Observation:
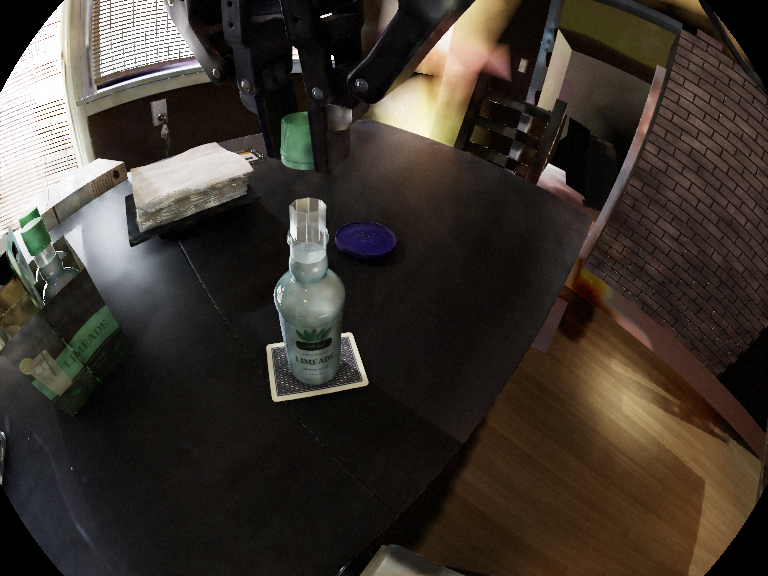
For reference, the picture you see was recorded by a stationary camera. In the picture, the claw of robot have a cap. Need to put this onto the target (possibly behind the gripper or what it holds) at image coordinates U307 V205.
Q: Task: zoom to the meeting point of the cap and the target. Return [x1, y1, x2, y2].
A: [230, 80, 380, 230]
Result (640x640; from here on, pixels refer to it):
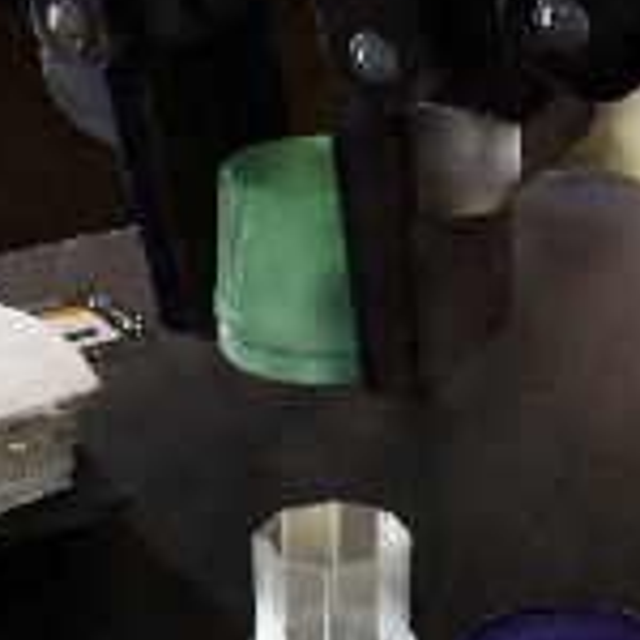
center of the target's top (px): [331, 535]
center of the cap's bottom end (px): [323, 338]
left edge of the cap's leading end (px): [220, 340]
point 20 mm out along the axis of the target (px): [333, 393]
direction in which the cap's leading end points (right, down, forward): [-0.16, 0.66, 0.74]
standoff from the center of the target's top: 27.5 mm
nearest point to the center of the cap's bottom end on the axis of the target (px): [334, 336]
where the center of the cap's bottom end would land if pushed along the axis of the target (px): [321, 538]
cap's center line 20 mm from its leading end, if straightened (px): [329, 177]
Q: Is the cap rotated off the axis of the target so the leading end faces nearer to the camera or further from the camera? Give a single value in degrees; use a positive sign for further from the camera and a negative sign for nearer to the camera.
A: 6
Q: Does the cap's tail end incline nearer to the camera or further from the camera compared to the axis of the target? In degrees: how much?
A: nearer, 6 deg
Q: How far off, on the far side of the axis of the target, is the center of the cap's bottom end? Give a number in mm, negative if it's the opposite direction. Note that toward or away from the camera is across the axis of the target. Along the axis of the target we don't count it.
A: -0.9
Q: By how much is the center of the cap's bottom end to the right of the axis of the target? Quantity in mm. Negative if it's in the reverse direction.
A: -1.3
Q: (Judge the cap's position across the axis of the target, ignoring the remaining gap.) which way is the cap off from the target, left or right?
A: left
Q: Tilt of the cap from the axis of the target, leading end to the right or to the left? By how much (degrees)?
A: 0 deg
